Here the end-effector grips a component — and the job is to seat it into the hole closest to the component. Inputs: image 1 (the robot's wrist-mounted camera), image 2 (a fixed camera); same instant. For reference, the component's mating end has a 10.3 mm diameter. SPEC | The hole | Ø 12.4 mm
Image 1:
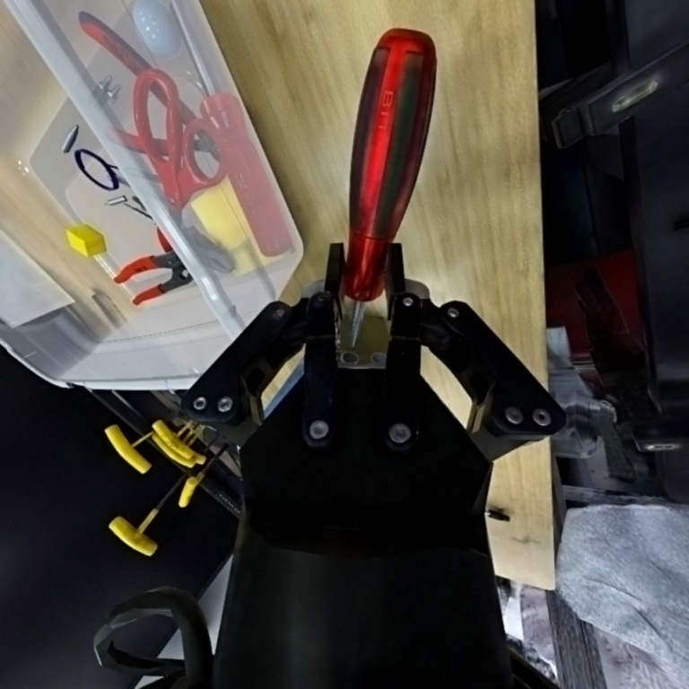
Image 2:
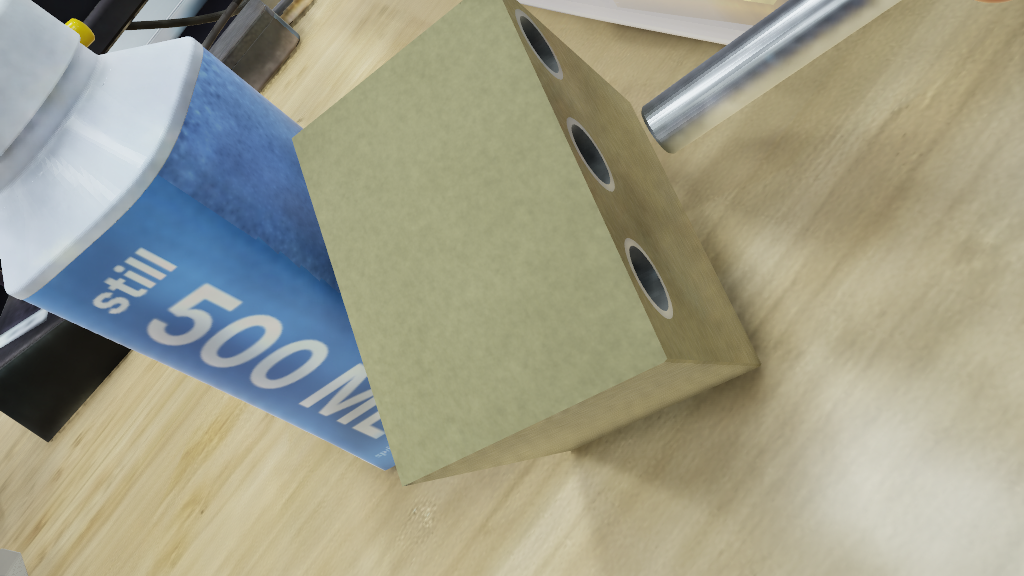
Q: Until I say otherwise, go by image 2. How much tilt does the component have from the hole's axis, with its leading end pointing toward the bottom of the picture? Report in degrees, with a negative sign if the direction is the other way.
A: 3

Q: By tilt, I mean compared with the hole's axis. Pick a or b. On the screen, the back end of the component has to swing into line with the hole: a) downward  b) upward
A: a

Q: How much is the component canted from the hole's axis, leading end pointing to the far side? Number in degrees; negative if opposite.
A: 3

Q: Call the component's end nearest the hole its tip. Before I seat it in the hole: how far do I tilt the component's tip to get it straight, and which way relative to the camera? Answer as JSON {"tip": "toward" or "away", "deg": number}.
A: {"tip": "toward", "deg": 3}

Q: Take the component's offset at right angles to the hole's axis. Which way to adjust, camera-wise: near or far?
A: Near.

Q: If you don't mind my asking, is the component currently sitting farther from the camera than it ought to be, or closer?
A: farther
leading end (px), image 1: (350, 342)
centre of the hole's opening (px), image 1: (349, 357)
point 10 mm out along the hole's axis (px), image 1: (351, 349)
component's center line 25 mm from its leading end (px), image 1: (355, 319)
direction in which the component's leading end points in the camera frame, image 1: [-0.11, 0.68, 0.72]
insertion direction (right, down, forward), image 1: [-0.13, 0.73, 0.67]
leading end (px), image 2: (656, 131)
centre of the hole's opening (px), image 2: (591, 154)
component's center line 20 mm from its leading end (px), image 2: (755, 61)
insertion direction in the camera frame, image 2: [-0.79, 0.46, 0.40]
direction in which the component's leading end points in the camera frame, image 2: [-0.74, 0.49, 0.45]
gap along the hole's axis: 11 mm
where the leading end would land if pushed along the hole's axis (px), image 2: (605, 163)
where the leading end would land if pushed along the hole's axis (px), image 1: (349, 352)
